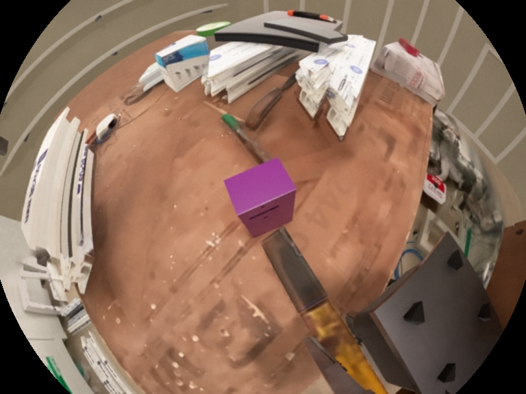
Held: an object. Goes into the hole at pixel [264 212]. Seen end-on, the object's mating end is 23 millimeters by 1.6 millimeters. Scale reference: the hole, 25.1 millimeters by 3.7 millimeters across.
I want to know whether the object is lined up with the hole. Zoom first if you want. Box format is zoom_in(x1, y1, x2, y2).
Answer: zoom_in(160, 180, 330, 350)
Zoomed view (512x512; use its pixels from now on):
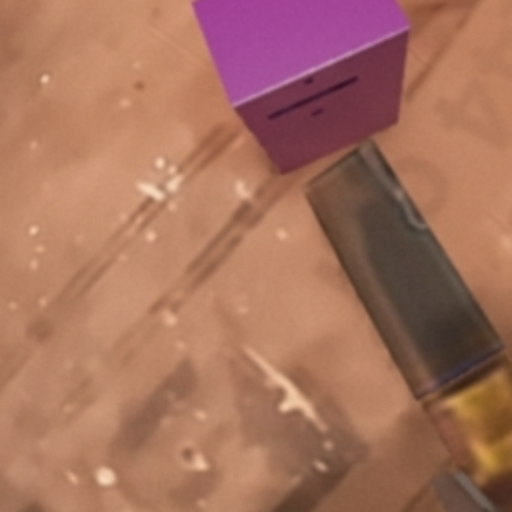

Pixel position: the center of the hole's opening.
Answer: [313, 98]

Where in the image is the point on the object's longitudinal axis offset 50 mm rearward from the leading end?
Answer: [433, 329]

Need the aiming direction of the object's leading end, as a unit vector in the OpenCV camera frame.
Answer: [-0.41, -0.65, 0.64]

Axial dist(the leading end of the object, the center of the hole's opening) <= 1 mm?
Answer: No

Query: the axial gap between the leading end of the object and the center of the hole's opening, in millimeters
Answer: 16 mm

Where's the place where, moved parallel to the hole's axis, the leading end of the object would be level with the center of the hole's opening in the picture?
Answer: [311, 110]

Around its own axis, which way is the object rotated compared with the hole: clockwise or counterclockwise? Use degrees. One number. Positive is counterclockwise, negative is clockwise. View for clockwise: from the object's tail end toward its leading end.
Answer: 15.9

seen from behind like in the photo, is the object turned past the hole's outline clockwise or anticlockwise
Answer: anticlockwise

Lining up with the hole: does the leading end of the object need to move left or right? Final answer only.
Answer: Right

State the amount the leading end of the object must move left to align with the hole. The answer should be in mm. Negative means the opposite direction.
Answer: -2

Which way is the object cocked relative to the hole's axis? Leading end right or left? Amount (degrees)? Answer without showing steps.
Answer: Left, 4.3 deg

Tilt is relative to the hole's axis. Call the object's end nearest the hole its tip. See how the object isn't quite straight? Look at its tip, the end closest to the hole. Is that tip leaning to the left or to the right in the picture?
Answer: Left

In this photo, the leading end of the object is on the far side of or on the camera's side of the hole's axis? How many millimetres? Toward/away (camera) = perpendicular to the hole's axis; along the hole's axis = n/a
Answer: Far side, 8 mm

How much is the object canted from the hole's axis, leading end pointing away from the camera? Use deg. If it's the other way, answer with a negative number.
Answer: 15.5

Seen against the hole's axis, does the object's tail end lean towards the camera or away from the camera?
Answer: Towards

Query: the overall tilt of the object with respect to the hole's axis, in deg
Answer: 16.1 deg
